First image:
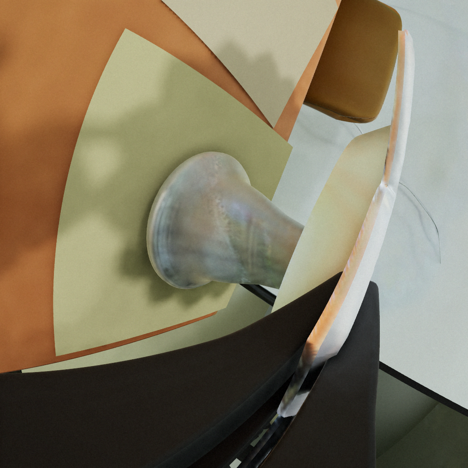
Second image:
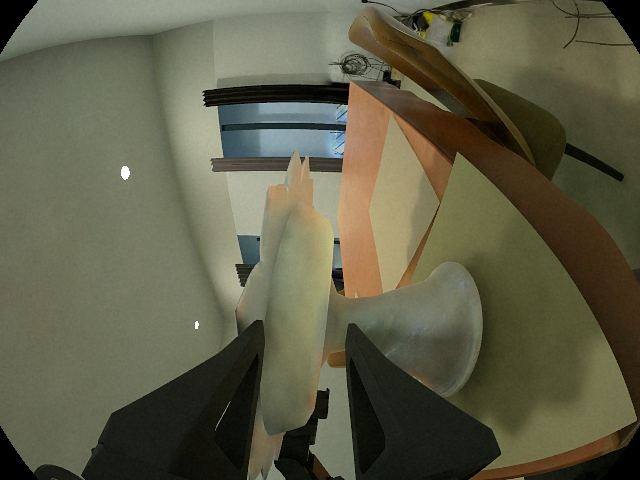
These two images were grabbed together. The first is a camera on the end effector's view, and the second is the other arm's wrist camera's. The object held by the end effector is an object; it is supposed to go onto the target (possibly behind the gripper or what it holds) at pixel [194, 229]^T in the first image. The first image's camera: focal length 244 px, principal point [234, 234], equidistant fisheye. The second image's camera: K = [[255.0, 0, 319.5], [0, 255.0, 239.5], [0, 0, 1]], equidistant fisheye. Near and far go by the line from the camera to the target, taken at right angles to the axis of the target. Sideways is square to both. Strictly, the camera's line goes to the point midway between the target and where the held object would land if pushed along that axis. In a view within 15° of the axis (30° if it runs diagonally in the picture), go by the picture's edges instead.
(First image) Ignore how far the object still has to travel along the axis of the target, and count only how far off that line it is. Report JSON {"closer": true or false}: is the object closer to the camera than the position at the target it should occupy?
{"closer": true}
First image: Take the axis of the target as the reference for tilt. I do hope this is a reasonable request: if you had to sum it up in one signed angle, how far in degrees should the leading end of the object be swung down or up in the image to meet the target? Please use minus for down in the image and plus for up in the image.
+6°
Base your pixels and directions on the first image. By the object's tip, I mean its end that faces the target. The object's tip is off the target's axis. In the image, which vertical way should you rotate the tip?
Up
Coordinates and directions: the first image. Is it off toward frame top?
Yes
